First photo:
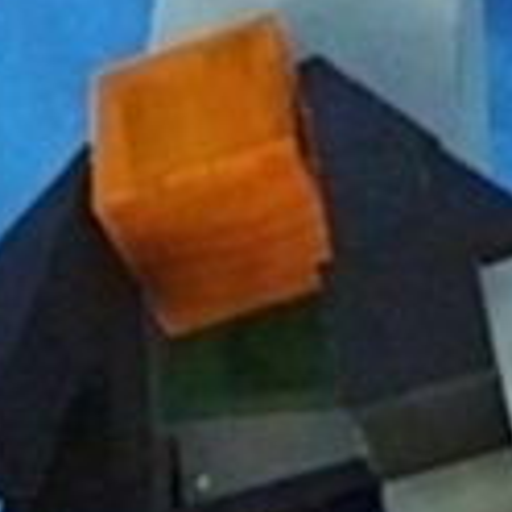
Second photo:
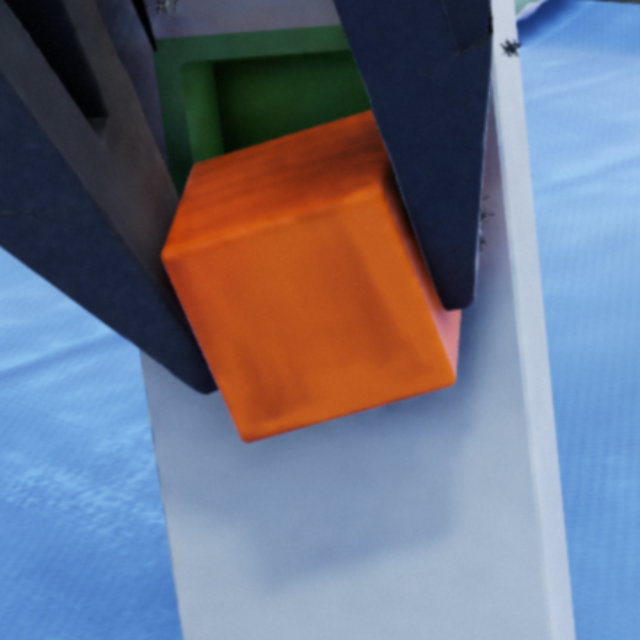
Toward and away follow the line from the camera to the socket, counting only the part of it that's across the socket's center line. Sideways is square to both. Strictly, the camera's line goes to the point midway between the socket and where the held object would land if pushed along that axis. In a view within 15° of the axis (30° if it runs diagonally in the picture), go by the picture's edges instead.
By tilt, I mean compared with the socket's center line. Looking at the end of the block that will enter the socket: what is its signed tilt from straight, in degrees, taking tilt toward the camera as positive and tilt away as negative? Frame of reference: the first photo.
10°
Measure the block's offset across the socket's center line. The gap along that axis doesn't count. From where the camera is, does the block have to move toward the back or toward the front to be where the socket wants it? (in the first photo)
front
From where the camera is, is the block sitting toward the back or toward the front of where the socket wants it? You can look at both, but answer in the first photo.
back
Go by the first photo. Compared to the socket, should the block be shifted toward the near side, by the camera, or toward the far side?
Toward the near side, 7.7 mm.
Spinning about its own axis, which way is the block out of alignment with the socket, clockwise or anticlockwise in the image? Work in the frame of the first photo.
It's out anticlockwise.
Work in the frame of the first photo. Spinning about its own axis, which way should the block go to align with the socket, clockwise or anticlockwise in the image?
It should go clockwise.
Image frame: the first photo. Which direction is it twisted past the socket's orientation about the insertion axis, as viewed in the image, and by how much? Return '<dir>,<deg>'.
counterclockwise,12
